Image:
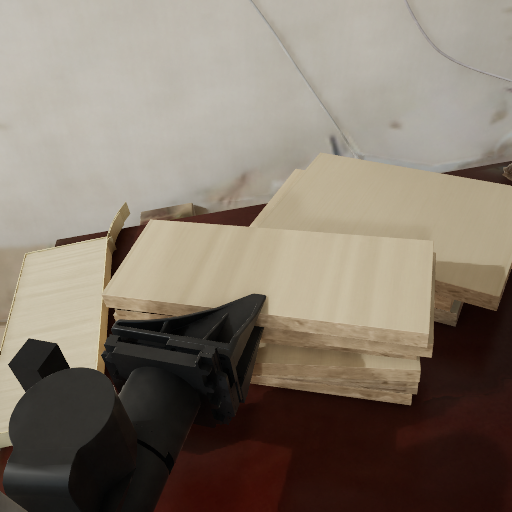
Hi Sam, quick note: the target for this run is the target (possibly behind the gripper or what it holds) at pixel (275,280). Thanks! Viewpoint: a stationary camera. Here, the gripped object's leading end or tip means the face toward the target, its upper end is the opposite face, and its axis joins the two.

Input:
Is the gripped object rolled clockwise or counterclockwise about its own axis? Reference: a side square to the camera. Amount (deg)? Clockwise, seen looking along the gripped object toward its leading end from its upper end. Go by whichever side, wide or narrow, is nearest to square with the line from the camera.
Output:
Clockwise, 20°
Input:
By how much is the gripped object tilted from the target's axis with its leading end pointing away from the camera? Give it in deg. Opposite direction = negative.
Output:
0
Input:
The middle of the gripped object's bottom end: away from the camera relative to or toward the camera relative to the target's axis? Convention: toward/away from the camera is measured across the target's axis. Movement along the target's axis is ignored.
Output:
Toward
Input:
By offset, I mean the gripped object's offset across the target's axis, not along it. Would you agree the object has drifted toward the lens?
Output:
Yes
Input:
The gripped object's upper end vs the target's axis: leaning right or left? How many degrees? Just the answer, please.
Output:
Right, 1°
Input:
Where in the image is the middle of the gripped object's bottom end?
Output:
(269, 281)
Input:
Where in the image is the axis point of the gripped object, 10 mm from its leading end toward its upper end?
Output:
(268, 272)
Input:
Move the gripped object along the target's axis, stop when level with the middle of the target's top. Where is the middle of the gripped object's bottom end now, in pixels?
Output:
(270, 284)
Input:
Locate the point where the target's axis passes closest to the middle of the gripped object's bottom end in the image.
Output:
(275, 277)
